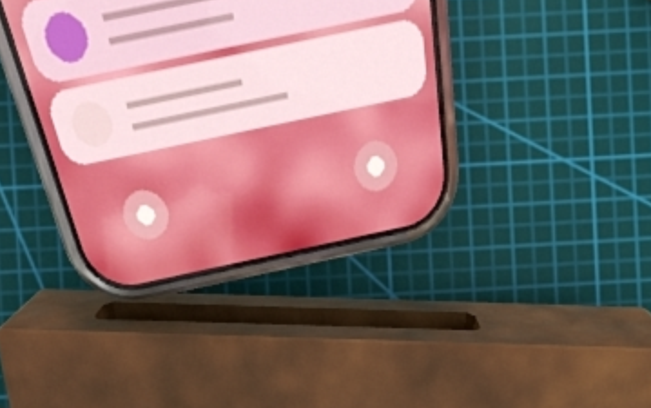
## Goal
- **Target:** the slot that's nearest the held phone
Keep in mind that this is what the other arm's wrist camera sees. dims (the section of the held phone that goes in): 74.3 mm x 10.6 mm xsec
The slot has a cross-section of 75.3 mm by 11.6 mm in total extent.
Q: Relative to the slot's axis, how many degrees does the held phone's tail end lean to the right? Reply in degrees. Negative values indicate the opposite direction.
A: -10.9
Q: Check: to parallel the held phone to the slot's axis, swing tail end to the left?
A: No
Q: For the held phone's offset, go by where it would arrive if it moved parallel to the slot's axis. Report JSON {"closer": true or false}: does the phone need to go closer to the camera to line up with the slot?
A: {"closer": true}
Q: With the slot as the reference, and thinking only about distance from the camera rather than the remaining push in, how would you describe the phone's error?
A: Further from the camera than the target
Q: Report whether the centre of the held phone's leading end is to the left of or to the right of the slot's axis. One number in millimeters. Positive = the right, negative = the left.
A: -3
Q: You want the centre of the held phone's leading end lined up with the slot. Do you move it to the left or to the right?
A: Right
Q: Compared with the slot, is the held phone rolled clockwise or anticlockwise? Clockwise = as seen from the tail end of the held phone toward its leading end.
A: Anticlockwise
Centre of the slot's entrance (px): (288, 315)
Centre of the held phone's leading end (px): (274, 267)
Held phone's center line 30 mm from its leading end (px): (239, 92)
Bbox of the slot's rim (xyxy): [91, 301, 481, 330]
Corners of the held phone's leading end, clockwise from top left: (119, 293), (421, 228), (435, 240), (116, 308)
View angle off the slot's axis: 73.0°
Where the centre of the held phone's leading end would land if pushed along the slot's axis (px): (274, 311)
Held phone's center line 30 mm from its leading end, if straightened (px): (271, 89)
